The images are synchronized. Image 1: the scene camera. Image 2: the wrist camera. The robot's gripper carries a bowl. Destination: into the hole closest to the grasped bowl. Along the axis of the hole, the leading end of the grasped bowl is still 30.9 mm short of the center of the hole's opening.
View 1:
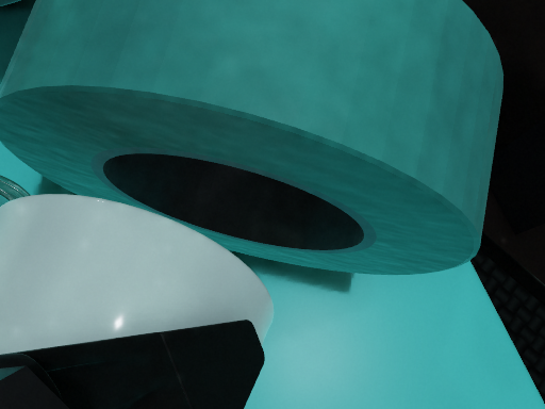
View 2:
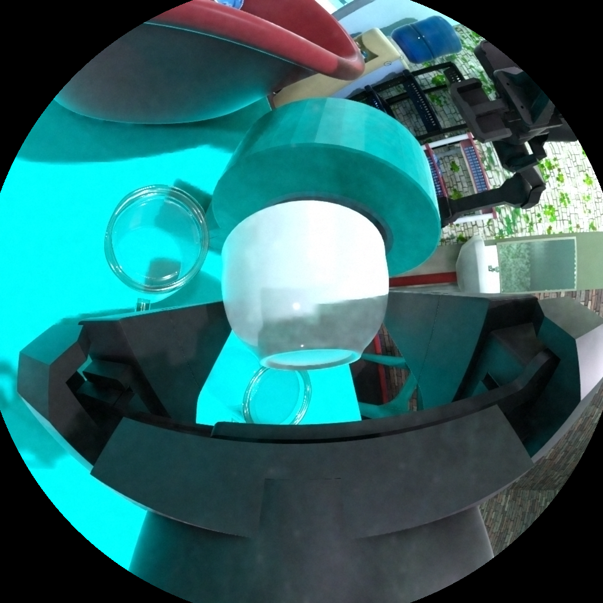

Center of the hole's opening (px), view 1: (233, 209)
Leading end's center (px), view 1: (133, 281)
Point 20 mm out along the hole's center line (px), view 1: (217, 269)
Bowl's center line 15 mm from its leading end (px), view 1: (114, 329)
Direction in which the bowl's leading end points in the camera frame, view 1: [0.20, -0.80, 0.57]
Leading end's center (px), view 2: (303, 265)
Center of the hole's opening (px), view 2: (322, 239)
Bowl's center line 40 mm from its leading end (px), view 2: (309, 341)
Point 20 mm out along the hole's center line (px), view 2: (318, 266)
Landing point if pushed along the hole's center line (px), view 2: (313, 216)
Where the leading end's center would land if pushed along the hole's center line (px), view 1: (164, 181)
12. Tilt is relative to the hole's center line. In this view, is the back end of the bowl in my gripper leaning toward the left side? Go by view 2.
No
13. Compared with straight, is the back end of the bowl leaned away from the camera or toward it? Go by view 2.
Toward the camera
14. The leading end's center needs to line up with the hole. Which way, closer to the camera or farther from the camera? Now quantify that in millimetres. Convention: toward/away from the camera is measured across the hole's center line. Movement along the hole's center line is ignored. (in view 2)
Farther, 23.3 mm
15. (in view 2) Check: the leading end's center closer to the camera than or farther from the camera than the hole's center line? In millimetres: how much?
Closer, 23.3 mm
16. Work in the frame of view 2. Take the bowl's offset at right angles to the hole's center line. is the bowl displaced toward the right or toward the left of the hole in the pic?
toward the left
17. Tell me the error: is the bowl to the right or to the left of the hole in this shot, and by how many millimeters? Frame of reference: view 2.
To the left, 8.0 millimeters
